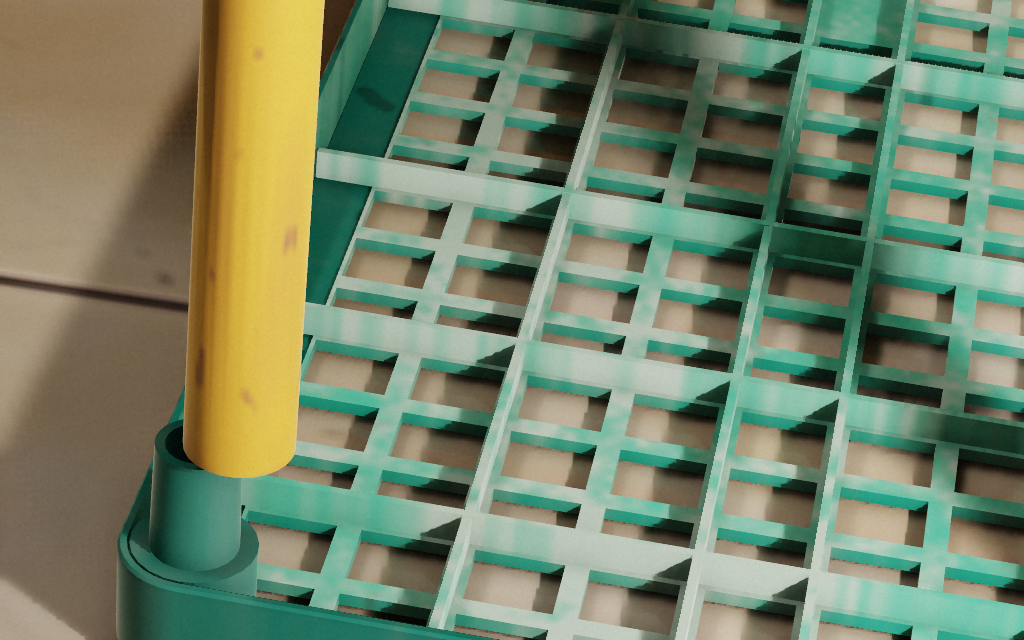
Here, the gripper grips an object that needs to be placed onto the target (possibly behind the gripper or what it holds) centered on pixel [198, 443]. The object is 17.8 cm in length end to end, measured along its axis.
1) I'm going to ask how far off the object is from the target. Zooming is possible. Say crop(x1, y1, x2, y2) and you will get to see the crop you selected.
crop(80, 160, 530, 610)
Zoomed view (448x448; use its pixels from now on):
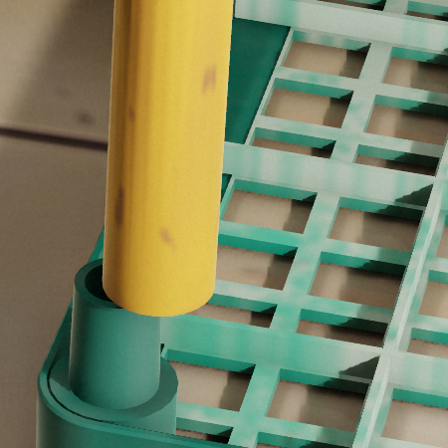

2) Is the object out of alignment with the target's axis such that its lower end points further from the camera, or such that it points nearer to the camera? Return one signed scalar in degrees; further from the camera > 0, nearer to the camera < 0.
-1

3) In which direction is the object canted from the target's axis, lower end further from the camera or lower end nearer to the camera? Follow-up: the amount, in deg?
nearer, 1°

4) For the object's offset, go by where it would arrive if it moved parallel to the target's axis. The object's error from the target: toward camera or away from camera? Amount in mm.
Toward camera, 7 mm.

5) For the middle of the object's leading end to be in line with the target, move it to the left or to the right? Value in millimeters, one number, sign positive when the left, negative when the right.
7

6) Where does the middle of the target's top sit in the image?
x=118, y=282

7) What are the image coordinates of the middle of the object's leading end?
x=158, y=283

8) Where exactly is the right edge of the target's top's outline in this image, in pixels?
x=163, y=284

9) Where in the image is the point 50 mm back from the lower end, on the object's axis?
x=171, y=38

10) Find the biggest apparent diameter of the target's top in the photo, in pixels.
89 px

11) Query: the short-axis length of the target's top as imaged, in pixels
52 px

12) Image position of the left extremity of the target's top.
x=73, y=280

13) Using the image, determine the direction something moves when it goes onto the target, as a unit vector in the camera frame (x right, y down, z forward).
[-0.08, 0.83, 0.56]

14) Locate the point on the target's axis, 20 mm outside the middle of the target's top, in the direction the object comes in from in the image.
x=122, y=189

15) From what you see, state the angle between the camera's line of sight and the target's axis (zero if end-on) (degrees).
54°

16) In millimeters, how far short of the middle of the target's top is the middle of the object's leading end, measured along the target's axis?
5 mm

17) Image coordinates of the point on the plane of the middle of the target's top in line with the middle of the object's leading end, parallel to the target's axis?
x=157, y=308

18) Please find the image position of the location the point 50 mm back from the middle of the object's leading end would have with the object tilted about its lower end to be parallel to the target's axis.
x=171, y=41
